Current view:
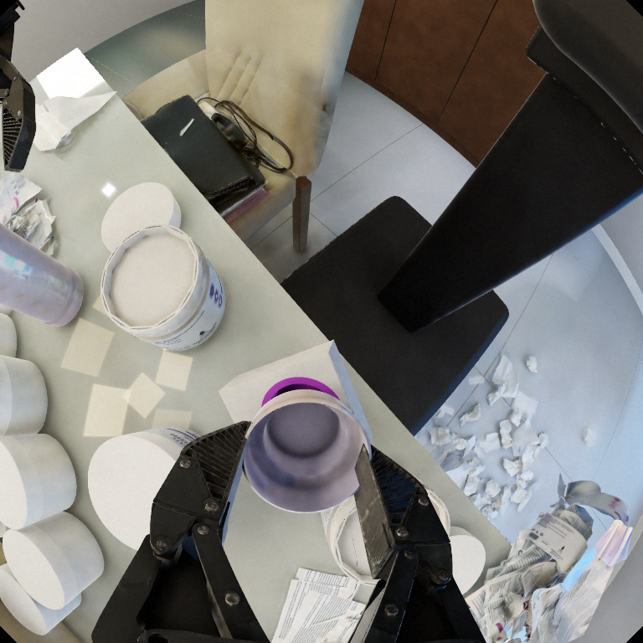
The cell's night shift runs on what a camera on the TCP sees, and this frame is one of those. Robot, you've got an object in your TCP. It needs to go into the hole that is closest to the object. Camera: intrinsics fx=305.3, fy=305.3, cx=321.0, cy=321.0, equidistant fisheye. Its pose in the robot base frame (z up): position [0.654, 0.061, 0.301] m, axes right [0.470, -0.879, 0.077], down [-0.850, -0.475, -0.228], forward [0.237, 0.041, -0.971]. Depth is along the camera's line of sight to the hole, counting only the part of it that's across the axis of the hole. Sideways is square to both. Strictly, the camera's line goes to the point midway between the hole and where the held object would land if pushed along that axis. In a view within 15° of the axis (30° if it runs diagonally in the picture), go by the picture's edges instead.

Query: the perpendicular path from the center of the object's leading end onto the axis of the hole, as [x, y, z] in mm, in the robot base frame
[1.5, 2.7, 0.7]

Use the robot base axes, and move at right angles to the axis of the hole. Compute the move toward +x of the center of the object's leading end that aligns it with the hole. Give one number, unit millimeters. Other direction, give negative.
2

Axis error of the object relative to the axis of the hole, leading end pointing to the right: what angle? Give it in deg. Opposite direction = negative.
-8

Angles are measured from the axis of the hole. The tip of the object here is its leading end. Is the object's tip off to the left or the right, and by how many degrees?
The left, 8°

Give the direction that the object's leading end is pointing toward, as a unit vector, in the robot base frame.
[0.19, 0.12, -0.97]

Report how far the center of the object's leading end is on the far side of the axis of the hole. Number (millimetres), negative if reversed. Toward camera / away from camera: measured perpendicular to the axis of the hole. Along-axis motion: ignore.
2

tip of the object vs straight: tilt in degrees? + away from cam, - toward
+13°

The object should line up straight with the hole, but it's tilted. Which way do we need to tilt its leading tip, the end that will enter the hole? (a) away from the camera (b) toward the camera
b
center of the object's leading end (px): [302, 424]
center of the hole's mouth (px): [302, 417]
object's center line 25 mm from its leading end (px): [304, 438]
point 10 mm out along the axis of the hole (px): [299, 423]
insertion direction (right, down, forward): [0.13, -0.15, 0.98]
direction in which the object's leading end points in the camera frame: [-0.09, 0.00, 1.00]
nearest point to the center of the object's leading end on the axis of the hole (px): [300, 420]
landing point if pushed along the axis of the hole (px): [304, 420]
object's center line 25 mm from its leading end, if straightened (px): [295, 444]
